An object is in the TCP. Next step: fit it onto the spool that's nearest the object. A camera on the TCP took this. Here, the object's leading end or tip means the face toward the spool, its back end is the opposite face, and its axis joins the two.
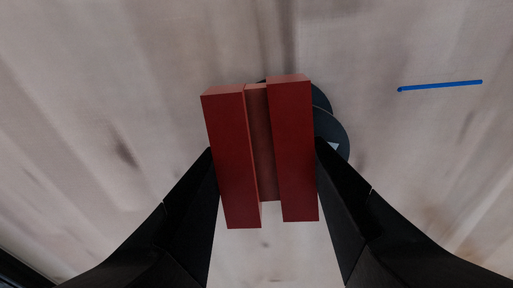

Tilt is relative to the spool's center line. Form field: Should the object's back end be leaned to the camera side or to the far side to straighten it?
The back end should be leaned 11° to the far side.

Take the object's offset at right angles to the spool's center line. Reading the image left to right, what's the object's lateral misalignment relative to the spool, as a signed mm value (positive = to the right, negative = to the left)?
-11.4 mm

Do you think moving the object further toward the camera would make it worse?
Yes

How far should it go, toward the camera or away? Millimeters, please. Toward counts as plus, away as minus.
-17.1 mm

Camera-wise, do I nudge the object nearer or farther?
farther
